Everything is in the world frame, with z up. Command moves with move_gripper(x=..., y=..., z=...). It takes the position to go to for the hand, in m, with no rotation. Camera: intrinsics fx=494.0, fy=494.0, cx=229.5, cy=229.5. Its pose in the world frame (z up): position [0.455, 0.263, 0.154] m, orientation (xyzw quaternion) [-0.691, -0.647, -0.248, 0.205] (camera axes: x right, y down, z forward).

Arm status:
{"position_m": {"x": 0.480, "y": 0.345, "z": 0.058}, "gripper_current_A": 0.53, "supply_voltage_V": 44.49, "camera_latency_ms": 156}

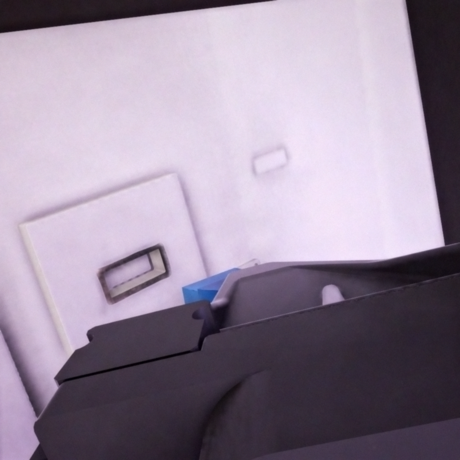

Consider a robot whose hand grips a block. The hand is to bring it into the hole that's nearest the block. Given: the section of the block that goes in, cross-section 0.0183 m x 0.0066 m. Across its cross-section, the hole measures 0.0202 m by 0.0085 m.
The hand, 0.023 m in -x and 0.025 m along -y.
move_gripper(x=0.457, y=0.320, z=0.058)
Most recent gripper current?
0.53 A
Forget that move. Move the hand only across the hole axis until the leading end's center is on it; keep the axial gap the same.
move_gripper(x=0.477, y=0.336, z=0.058)
